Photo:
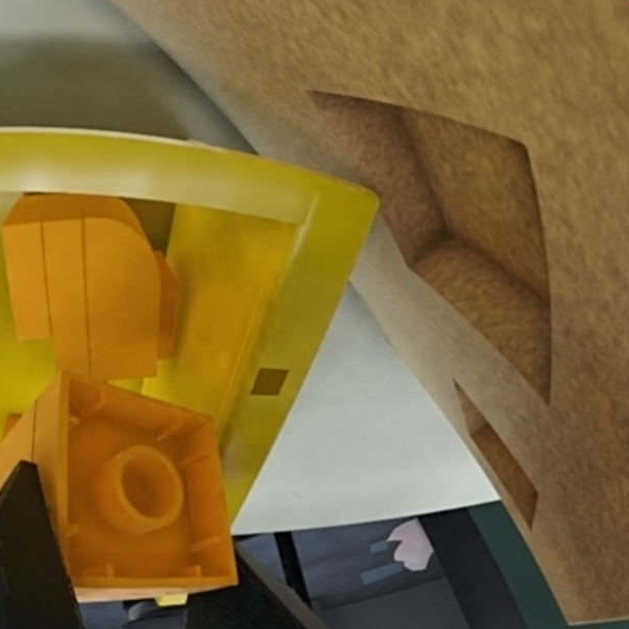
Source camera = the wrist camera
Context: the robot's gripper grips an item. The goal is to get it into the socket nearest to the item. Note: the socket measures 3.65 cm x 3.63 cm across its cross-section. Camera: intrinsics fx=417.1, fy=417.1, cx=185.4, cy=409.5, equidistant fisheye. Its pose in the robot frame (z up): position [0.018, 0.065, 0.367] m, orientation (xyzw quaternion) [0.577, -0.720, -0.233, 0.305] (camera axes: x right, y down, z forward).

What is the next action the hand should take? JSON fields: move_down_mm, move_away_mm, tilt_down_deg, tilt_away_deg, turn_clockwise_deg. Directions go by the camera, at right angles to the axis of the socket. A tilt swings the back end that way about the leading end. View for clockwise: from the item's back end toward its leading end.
{"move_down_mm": -3.7, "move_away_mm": -0.9, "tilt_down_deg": 5, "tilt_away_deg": -16, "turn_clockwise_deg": -9}
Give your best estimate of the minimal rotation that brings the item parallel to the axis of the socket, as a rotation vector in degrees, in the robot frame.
[13, 8, -8]
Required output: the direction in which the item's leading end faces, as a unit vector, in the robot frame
[0.64, -0.72, 0.26]
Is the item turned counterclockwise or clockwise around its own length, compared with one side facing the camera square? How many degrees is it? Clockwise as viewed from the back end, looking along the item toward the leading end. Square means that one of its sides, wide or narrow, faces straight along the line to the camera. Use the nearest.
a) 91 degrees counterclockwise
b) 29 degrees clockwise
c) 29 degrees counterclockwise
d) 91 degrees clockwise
c
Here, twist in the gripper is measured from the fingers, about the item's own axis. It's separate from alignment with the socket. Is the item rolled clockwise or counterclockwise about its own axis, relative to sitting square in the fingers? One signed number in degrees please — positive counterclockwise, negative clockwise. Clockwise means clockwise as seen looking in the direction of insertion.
-9
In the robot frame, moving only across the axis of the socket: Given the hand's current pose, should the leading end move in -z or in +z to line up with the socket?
-z
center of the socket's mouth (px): (441, 232)
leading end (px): (153, 483)
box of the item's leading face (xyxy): [59, 366, 238, 587]
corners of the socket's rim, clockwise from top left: (302, 89), (526, 144), (549, 407), (407, 267)
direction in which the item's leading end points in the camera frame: [0.65, -0.43, -0.63]
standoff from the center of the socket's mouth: 51.0 mm
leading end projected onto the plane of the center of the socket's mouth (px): (457, 258)
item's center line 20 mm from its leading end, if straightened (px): (72, 538)
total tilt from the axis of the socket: 17 degrees
